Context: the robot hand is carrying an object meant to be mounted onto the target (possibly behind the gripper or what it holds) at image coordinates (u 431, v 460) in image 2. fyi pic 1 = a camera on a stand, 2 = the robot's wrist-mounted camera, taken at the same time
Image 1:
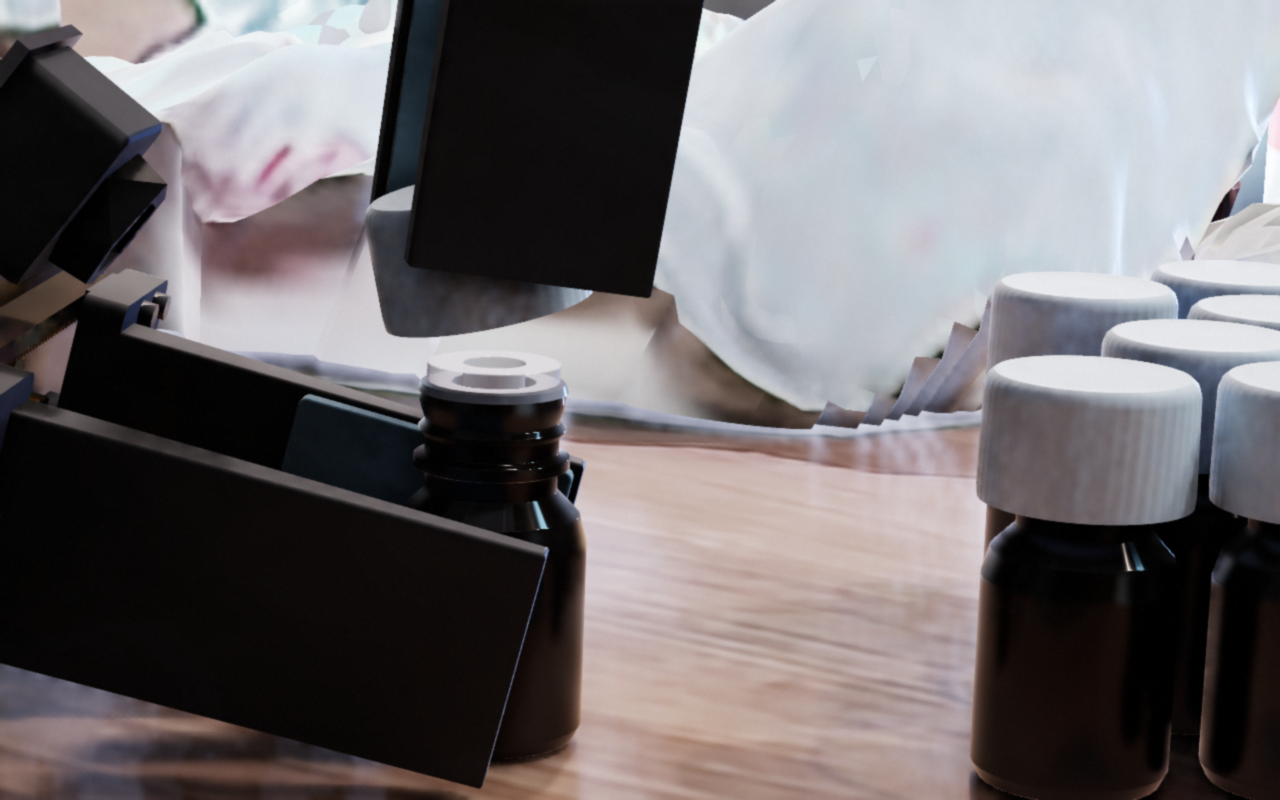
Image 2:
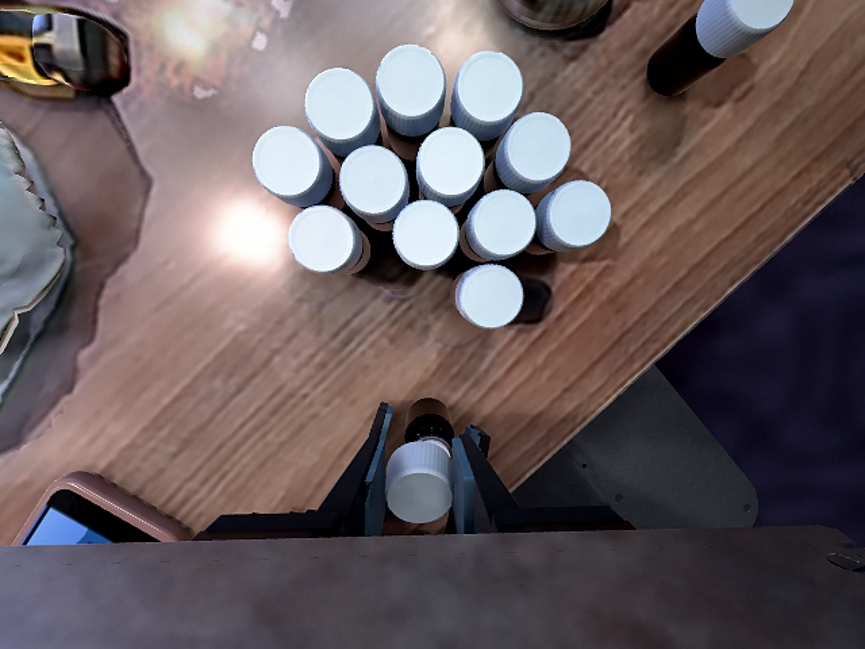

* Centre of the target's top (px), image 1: [494, 362]
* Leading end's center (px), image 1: [489, 308]
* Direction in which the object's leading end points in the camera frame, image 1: [0.18, 0.96, 0.22]
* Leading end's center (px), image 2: [419, 468]
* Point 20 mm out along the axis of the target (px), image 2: [433, 487]
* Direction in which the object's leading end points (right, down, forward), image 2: [-0.03, -0.34, 0.94]
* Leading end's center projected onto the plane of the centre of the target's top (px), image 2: [419, 460]
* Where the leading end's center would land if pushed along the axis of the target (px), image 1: [488, 355]
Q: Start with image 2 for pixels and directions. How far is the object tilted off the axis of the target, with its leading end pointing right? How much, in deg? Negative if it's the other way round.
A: 1
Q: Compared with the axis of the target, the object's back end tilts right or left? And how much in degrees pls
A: Left, 1°
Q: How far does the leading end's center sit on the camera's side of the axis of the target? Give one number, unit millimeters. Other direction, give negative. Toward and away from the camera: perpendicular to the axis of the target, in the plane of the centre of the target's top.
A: 0.2
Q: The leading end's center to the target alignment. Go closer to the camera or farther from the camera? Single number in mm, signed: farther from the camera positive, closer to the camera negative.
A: 0.2
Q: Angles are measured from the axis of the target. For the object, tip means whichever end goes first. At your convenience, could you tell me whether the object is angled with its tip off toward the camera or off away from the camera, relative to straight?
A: Toward
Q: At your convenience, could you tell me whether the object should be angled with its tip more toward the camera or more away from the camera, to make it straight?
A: Away
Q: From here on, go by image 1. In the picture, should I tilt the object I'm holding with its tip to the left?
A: Yes
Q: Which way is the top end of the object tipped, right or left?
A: It's tipped left.
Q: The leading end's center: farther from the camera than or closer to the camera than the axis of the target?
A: Farther
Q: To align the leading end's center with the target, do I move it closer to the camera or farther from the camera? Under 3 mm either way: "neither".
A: Closer
